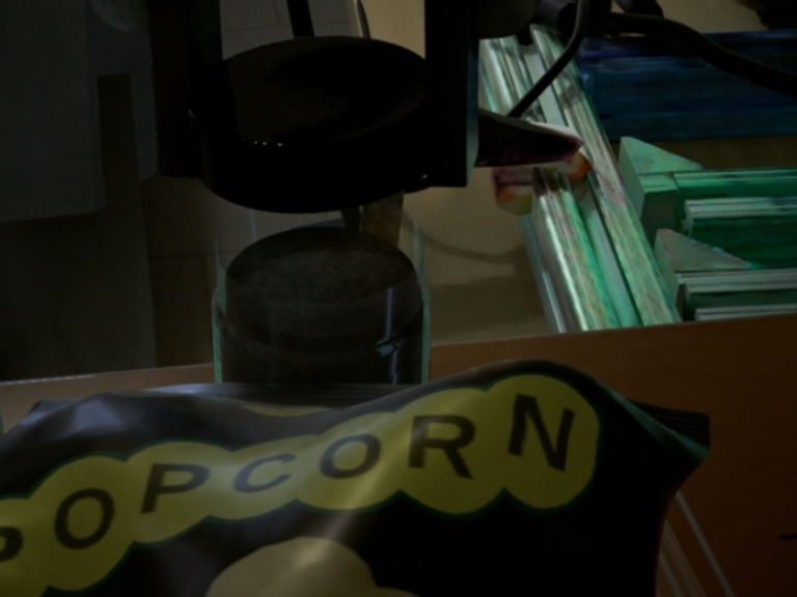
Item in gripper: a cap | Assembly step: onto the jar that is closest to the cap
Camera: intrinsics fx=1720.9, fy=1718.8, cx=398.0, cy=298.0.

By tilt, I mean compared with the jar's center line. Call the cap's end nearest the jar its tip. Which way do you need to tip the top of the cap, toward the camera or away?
toward
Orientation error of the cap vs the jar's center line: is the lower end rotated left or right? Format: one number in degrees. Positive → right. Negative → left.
5
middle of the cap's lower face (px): x=318, y=152
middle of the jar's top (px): x=320, y=279
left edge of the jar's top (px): x=223, y=281
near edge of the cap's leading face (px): x=319, y=214
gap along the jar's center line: 28.3 mm
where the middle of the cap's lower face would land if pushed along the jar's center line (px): x=321, y=280
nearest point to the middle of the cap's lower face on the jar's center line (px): x=318, y=150
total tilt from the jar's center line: 5°
